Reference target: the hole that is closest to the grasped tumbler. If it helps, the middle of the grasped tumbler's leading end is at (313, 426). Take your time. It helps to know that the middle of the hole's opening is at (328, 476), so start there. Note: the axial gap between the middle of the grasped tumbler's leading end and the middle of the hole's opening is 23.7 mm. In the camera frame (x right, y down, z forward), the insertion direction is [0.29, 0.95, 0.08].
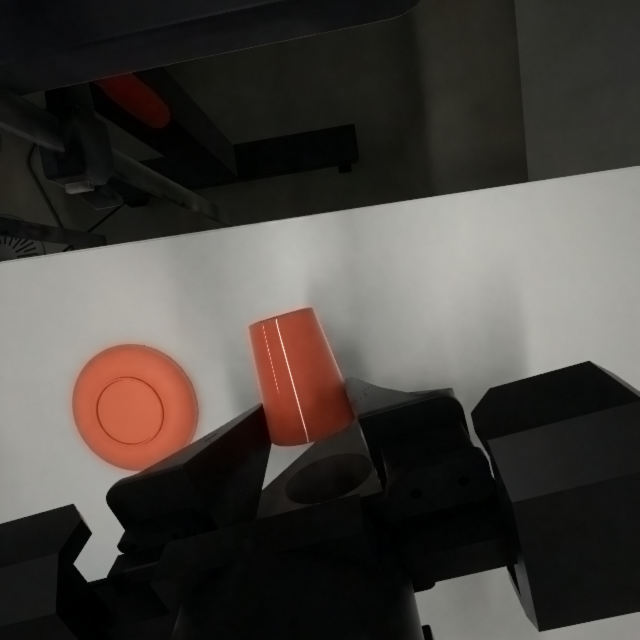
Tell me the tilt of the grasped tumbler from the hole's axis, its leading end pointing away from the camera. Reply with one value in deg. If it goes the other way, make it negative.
-1
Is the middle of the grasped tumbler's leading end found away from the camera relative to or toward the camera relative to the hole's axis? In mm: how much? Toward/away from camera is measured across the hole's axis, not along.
2.4 mm away
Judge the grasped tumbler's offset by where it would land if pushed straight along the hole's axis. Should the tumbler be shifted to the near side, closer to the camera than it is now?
Yes
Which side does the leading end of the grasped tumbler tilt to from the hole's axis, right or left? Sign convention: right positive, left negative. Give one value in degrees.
-1
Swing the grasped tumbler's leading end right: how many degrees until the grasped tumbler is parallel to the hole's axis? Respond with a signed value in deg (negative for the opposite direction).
1
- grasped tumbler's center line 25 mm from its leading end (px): (298, 374)
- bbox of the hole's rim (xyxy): [285, 453, 372, 503]
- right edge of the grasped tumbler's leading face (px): (355, 412)
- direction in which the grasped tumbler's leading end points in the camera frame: [0.28, 0.96, 0.06]
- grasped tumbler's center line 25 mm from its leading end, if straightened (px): (297, 374)
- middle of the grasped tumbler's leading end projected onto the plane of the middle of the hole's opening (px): (328, 473)
